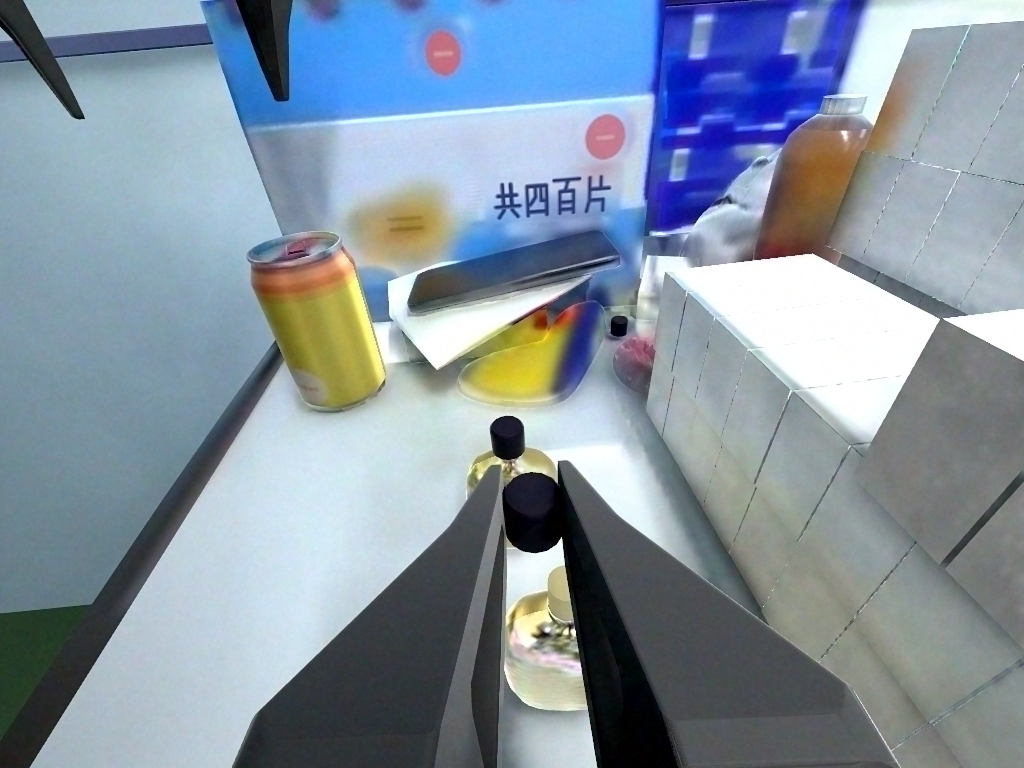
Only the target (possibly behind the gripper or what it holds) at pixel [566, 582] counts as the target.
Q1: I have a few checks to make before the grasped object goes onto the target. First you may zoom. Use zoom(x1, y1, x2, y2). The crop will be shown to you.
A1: zoom(420, 410, 660, 650)
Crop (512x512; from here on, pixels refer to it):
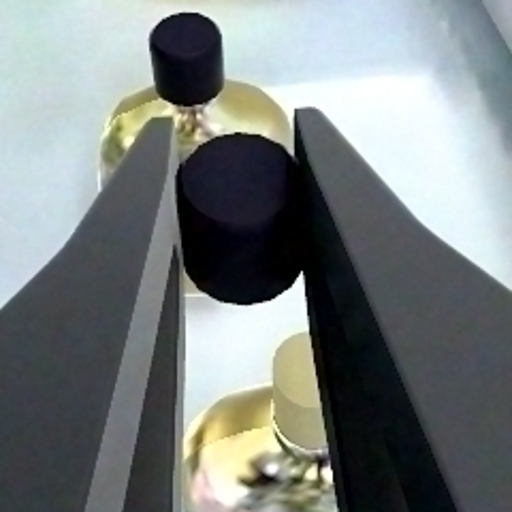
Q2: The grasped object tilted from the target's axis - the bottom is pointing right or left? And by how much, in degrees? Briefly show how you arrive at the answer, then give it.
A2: Bottom at (243,252)
10 mm back along its center line: (240,198)
If it were straight, that would be at (240,199)
The difference has a component of 0.5 px right
At about 8.67 px/mm, that's 0.5 / 8.67 = 0.1 mm
Its tail end leans asin(0.1 / 10) = 1° that way, so its bottom points left
So: left, 1°
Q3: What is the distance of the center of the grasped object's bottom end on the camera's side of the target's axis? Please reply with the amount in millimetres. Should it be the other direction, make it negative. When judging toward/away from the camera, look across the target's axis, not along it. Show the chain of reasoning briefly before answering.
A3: Bottom at (243,252), target at (312,368)
Gap along the axis ≈ 31.6 mm
Pushed straight on, it lands at (253,389)
Its miss has a component of 21.8 px closer to the camera
Scale that way ≈ 6.76 px/mm
Offset = 21.8 / 6.76 = 3.2 mm
So: 3.2
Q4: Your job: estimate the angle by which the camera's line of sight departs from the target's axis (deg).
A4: 30°
